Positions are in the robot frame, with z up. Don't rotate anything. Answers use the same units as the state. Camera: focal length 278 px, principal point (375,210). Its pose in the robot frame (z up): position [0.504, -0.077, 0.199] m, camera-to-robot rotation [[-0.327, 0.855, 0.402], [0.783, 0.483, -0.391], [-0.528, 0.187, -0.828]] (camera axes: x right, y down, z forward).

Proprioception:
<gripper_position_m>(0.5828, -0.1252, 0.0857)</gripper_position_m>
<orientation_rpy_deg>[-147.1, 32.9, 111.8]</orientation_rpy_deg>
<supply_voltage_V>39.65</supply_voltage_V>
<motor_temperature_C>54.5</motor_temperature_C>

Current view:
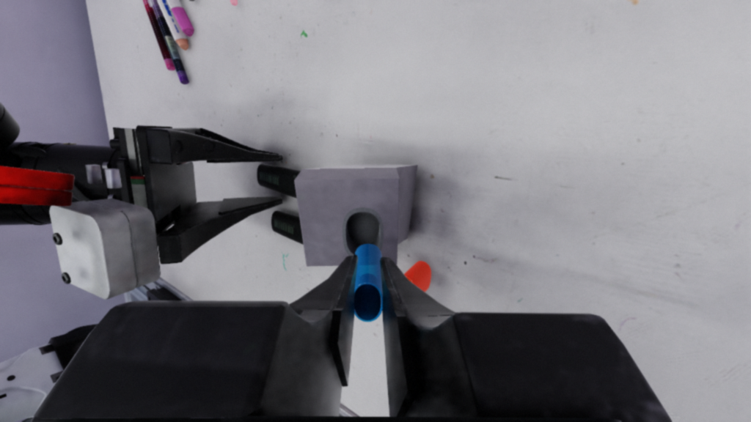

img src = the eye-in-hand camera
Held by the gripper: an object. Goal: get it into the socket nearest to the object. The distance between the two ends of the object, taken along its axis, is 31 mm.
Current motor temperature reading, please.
54.5 C
